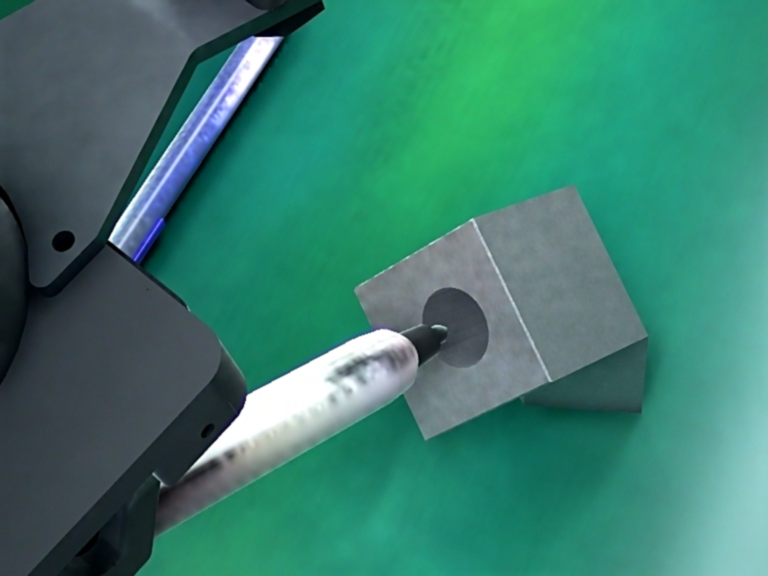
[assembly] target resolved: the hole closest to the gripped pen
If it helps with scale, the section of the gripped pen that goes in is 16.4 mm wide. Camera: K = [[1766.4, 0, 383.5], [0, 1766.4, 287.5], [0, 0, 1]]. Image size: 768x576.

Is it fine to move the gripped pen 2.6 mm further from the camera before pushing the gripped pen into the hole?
Not yet. Tilt the gripped pen's back end 5 degrees toward the top of the picture and 5 degrees nearer to the camera, pivoting on its leading end. Then make that move, and push it straight in.
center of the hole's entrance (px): (455, 327)
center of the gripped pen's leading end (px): (445, 330)
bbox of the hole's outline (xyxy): [422, 287, 488, 368]
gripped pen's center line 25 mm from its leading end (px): (374, 369)
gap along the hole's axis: 6.6 mm
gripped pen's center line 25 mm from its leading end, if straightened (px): (376, 358)
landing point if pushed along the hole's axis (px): (462, 323)
